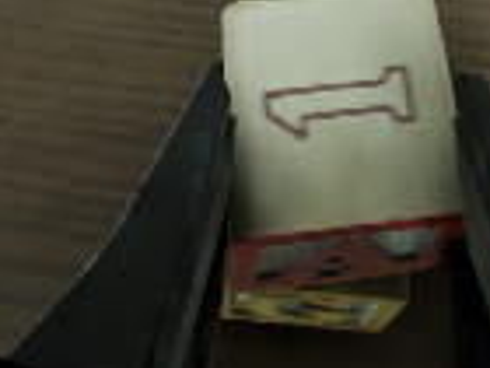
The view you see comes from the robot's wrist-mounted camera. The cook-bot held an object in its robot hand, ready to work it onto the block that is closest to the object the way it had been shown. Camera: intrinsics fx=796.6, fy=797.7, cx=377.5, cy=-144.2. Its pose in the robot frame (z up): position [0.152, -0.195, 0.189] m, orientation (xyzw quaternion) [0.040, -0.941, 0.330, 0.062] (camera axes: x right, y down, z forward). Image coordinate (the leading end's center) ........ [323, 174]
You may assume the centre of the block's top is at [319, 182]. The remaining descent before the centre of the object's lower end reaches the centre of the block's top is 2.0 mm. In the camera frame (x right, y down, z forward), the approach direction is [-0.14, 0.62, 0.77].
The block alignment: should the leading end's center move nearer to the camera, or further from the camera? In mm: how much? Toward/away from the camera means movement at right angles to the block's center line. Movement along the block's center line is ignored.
0.7 mm nearer

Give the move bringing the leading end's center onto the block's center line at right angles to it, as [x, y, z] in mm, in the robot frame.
[0.4, 0.7, 0.0]

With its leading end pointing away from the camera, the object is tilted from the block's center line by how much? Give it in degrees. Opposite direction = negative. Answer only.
-1

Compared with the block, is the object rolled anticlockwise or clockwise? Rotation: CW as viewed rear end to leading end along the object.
anticlockwise

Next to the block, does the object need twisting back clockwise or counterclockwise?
clockwise

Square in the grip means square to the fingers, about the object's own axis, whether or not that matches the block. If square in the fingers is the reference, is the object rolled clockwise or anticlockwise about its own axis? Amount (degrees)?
9° anticlockwise

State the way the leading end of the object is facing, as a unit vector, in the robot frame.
[0.00, 0.01, -1.00]

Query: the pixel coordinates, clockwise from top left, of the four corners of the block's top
[243, 78], [414, 98], [406, 302], [207, 282]

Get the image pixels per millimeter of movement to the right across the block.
6.4

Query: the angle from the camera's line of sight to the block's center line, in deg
17

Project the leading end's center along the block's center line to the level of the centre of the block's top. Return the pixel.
[322, 178]
